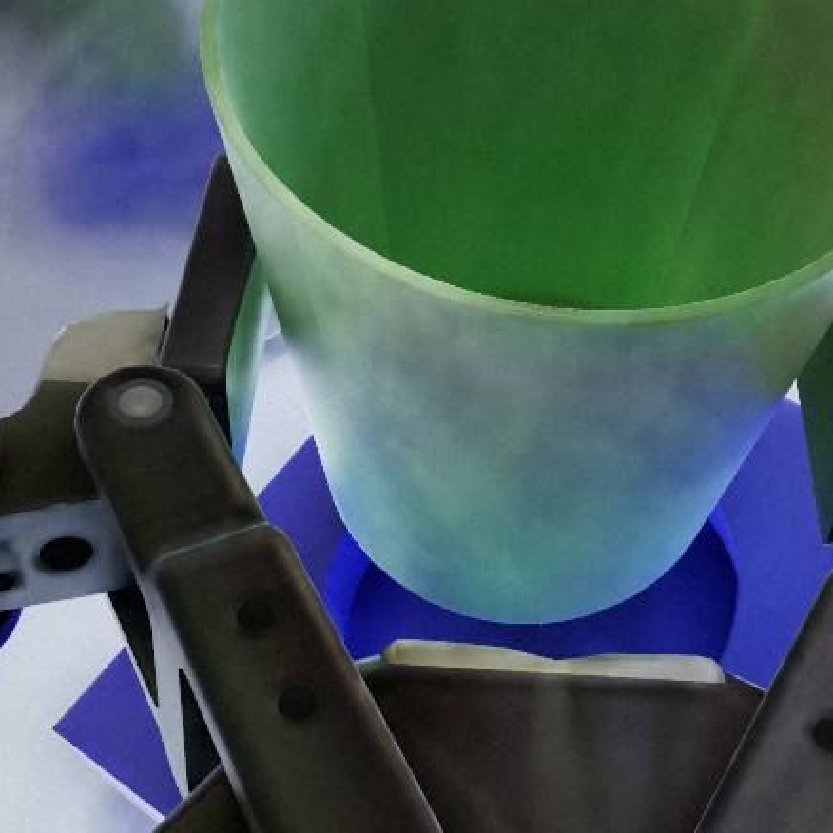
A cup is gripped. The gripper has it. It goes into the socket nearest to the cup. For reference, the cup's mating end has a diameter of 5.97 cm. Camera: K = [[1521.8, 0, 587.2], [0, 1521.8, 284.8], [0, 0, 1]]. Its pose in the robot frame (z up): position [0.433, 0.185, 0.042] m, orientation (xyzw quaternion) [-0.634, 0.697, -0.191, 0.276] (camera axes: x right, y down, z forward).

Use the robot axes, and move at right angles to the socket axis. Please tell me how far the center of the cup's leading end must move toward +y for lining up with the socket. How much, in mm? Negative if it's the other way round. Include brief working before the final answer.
Move to the right ≈ -6.0 mm, along [0.27, -0.96, 0.00]
Move further from the camera ≈ -15.9 mm, along [0.96, 0.27, 0.00]
y: -6.0 × -0.96 + -15.9 × 0.27 = 1.5 mm
So: 1.5

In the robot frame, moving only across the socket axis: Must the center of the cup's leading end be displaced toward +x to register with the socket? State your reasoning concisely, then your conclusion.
Move to the right ≈ -6.0 mm, along [0.27, -0.96, 0.00]
Move further from the camera ≈ -15.9 mm, along [0.96, 0.27, 0.00]
x: -6.0 × 0.27 + -15.9 × 0.96 = -16.9 mm
So: no

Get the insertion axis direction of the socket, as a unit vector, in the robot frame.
[0.00, 0.00, -1.00]

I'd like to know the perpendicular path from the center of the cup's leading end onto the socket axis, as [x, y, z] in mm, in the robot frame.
[-16.9, 1.4, 0.0]

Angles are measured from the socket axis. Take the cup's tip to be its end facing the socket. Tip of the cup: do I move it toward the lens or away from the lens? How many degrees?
Toward the lens, 5°

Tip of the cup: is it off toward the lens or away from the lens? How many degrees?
Away from the lens, 5°

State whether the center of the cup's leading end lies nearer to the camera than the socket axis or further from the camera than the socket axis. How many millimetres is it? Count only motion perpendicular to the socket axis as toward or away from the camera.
15.9 mm further

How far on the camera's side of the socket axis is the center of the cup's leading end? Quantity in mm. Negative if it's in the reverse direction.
-15.9
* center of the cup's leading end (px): (522, 450)
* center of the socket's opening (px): (526, 585)
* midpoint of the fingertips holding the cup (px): (546, 204)
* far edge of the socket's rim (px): (470, 422)
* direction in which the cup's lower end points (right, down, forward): [-0.11, 0.61, 0.78]
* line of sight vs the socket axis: 29 degrees
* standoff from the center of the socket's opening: 9.6 mm
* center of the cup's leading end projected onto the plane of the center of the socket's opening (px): (533, 483)
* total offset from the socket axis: 17.0 mm
